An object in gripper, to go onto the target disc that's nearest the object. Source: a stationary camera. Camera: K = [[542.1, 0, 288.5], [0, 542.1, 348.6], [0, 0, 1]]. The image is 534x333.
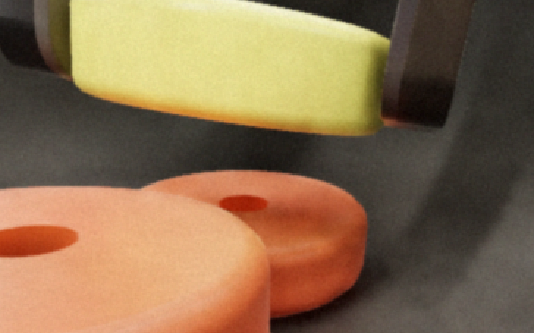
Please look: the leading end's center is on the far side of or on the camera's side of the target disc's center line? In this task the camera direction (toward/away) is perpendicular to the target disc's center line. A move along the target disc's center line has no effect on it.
Camera's side
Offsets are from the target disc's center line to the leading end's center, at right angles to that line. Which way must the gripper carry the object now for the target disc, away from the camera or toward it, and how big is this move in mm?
Away from the camera, 6.6 mm.
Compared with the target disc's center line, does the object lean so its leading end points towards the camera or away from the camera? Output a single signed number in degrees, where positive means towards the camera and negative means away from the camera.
7
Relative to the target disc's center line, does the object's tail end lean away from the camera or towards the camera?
Away
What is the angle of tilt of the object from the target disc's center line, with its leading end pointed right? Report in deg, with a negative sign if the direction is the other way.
-7
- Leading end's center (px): (233, 112)
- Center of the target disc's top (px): (244, 200)
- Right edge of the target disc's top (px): (363, 201)
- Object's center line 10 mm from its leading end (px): (241, 21)
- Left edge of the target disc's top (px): (120, 198)
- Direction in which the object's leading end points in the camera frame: [-0.14, 0.89, 0.43]
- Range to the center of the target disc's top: 8.4 cm
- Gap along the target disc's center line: 13.2 mm
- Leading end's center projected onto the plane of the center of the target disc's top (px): (235, 215)
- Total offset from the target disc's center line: 6.7 mm
